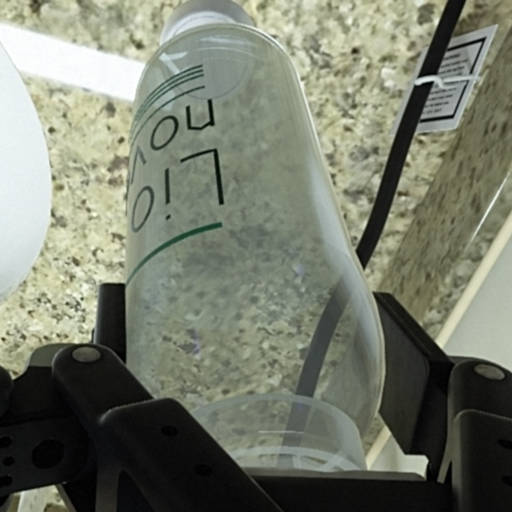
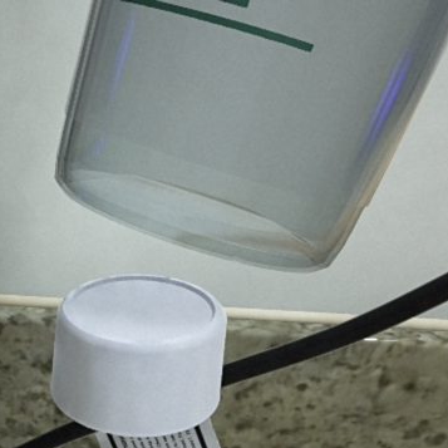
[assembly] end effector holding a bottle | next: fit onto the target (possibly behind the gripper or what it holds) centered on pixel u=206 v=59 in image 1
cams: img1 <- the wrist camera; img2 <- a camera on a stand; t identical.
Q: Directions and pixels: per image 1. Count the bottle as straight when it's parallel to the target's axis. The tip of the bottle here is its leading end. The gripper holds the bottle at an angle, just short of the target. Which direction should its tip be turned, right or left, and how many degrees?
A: Right, 6 degrees

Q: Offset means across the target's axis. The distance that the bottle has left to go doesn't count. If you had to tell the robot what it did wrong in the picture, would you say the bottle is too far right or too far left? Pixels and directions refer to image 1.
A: I'd say it's too far right.

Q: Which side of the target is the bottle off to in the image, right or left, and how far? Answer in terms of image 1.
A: Right, 4 mm

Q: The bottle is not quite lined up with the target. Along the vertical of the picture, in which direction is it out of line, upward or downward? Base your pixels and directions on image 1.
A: Downward

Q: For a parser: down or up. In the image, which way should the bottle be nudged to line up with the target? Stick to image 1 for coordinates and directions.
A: up

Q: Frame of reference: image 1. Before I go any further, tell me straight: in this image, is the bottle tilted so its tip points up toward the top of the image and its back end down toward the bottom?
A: Yes
